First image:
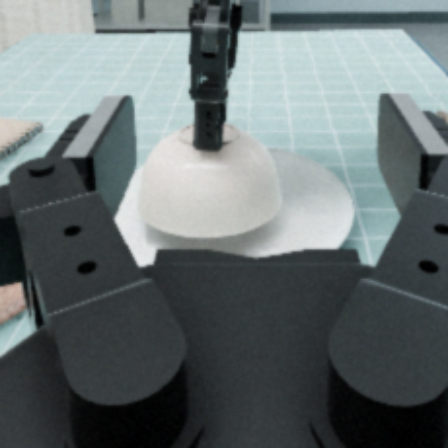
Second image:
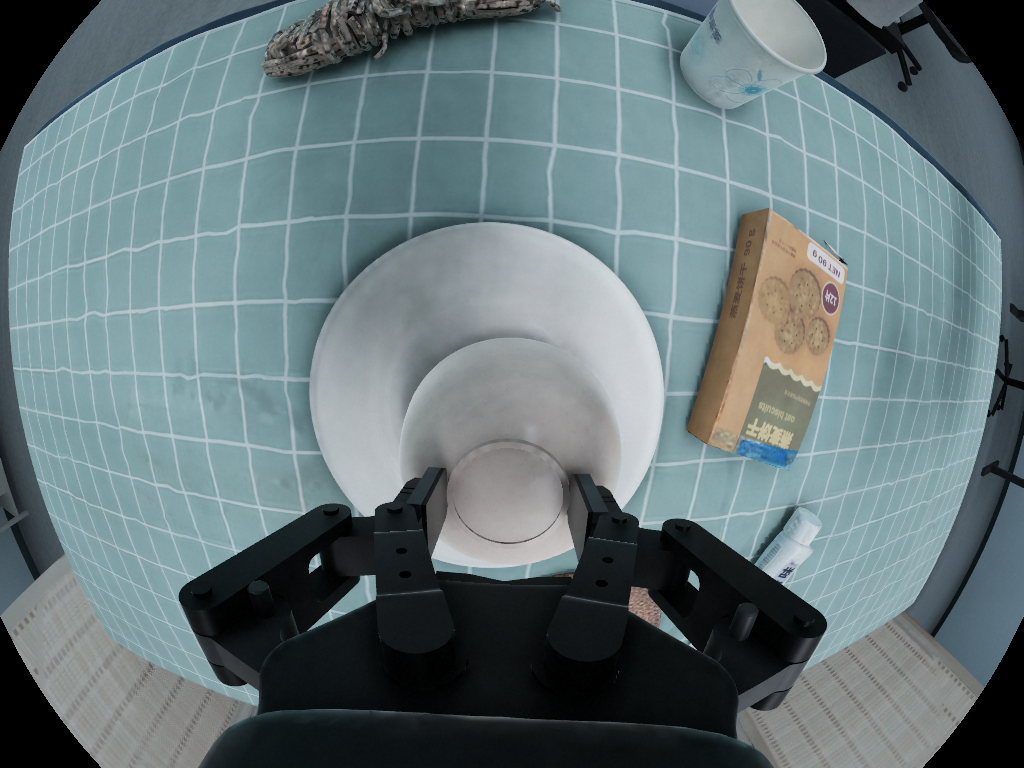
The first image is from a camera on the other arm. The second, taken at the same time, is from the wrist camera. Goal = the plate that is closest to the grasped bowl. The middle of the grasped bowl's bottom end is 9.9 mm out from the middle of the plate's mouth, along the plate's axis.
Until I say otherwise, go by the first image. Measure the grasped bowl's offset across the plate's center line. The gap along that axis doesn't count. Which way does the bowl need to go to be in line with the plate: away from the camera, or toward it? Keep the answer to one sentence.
It needs to go away from the camera.

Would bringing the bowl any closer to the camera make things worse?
Yes

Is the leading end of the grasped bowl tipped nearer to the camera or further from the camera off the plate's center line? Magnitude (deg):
nearer, 5 deg
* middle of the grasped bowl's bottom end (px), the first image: [209, 199]
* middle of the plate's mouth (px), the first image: [229, 202]
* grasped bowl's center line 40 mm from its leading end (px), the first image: [209, 152]
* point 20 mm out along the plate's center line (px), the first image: [229, 180]
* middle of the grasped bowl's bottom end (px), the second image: [510, 447]
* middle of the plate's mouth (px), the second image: [488, 413]
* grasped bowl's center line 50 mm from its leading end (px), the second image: [508, 491]
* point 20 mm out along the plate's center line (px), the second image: [489, 425]
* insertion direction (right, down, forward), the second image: [-0.07, -0.21, 0.98]
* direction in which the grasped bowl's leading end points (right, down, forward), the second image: [0.02, -0.20, 0.98]
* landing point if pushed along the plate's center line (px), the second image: [509, 441]
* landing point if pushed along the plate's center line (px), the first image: [210, 210]
